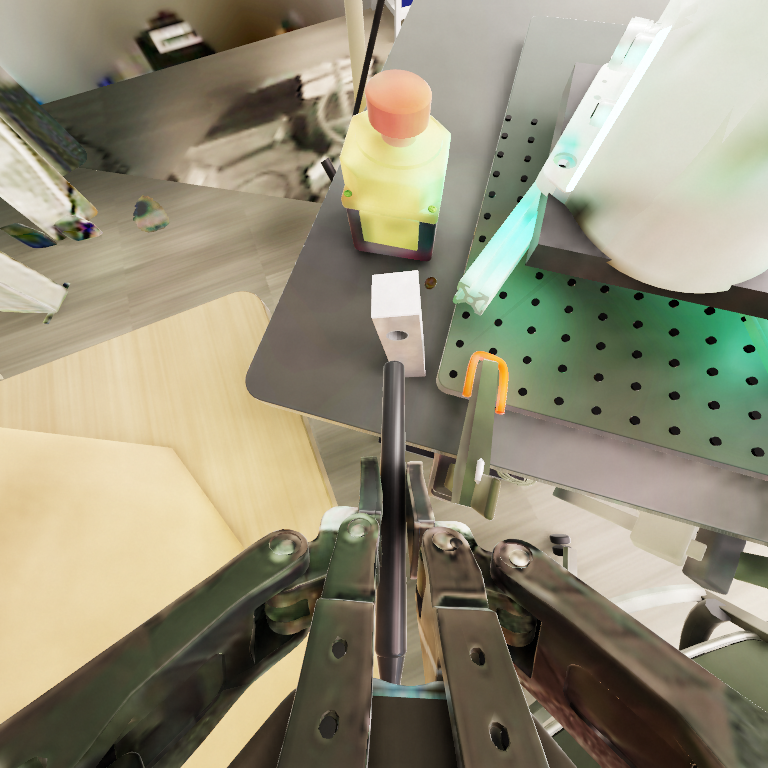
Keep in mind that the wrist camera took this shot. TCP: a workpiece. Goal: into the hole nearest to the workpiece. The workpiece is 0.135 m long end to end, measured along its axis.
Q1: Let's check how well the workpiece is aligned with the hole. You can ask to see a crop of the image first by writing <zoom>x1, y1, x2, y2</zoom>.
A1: <zoom>310, 270, 450, 410</zoom>
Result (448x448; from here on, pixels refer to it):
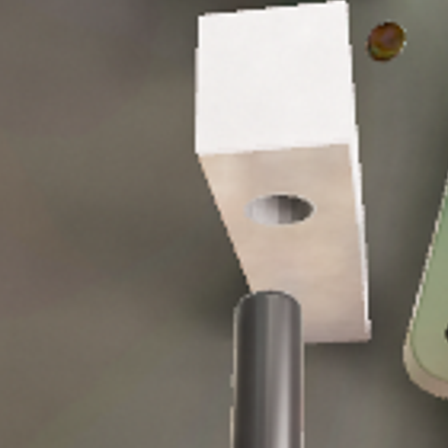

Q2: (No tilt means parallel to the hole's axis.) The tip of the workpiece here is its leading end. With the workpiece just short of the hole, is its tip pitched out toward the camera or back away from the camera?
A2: Back away from the camera

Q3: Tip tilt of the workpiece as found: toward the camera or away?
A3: As found, the tip is tilted 12° away from the camera.

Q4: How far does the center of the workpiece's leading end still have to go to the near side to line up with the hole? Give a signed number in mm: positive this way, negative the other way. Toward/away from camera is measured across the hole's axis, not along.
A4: -3
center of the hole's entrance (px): x=279, y=210
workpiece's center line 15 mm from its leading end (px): x=268, y=381
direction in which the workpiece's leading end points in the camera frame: [0.02, -0.87, 0.49]
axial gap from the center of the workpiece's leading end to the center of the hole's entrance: 18 mm
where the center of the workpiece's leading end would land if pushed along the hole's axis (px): x=268, y=203
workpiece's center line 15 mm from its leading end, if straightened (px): x=269, y=389
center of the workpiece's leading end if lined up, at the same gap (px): x=280, y=307
